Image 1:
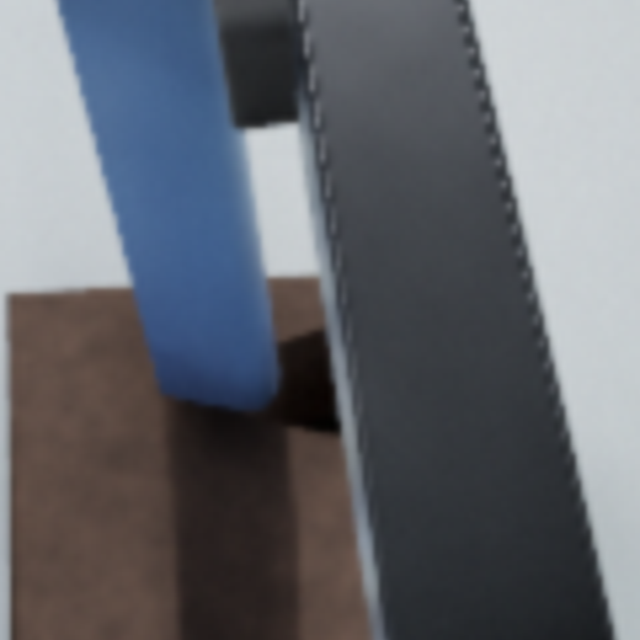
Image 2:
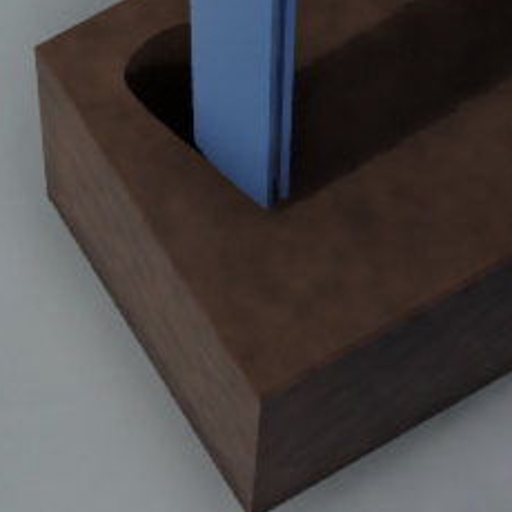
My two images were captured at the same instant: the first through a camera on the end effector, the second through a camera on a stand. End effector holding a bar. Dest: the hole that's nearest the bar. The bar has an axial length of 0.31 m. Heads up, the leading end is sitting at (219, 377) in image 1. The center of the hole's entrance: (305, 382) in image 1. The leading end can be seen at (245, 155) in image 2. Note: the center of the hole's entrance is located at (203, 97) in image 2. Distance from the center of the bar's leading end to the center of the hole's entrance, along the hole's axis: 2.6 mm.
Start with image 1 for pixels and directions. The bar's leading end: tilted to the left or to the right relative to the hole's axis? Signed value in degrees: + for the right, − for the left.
-1
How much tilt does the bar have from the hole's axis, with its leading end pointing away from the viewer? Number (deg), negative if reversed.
0
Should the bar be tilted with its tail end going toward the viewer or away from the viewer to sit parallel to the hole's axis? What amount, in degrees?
0°
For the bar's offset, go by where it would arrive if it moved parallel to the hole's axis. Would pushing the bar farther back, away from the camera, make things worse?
Yes
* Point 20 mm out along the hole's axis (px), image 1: (294, 321)
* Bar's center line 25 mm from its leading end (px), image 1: (203, 296)
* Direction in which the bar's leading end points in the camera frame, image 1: [0.12, 0.35, 0.93]
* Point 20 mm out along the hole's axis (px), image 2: (205, 16)
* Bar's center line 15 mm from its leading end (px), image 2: (246, 95)
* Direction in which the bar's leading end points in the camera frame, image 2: [-0.02, 0.41, 0.91]
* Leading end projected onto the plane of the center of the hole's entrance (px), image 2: (245, 165)
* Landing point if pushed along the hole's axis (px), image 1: (221, 385)
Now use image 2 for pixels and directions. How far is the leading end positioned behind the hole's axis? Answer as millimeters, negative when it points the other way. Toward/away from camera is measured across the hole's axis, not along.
-8
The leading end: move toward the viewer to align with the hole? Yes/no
No
